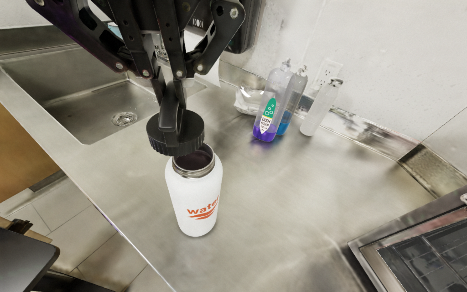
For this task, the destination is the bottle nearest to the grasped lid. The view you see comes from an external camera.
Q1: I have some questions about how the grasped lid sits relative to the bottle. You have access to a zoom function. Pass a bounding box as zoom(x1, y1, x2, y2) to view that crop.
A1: zoom(130, 50, 260, 180)
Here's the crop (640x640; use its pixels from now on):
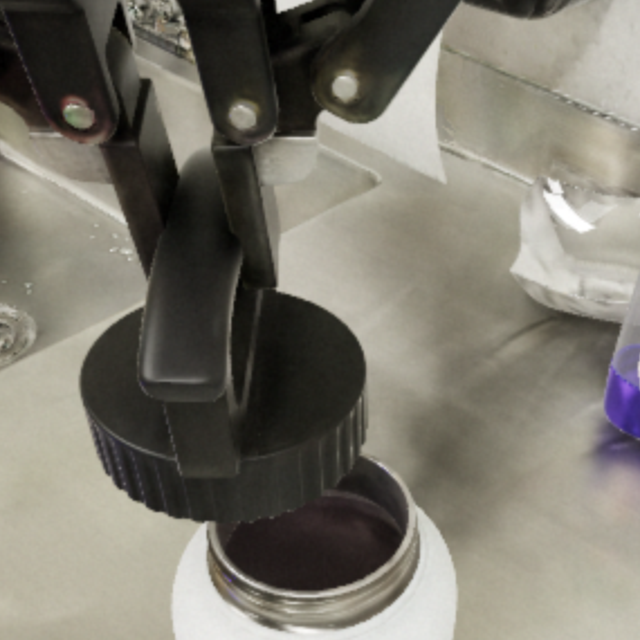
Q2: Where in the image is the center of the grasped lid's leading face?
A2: [237, 425]
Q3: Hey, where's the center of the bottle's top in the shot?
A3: [314, 513]
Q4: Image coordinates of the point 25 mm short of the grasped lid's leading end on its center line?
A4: [225, 351]
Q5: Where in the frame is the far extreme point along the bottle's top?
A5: [304, 442]
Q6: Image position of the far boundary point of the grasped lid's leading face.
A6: [232, 344]
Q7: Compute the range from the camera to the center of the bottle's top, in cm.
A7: 25.3 cm
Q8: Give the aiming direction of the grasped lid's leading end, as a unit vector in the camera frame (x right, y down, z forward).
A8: [-0.12, 0.68, 0.72]
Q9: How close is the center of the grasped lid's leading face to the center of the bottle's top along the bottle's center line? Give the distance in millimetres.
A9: 31 mm
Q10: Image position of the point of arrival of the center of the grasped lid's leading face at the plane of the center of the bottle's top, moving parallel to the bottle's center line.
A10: [248, 503]
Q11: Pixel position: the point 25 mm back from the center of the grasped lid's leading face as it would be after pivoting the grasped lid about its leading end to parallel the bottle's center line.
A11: [226, 351]
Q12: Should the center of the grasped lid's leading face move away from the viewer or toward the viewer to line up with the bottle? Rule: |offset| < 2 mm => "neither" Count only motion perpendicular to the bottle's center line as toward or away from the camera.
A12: toward
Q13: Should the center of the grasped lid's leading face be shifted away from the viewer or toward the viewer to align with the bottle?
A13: toward
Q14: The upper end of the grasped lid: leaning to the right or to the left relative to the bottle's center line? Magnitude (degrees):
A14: 0 degrees
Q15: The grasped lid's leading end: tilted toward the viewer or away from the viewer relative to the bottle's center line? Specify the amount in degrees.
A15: 0 degrees
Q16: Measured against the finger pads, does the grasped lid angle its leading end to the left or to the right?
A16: left
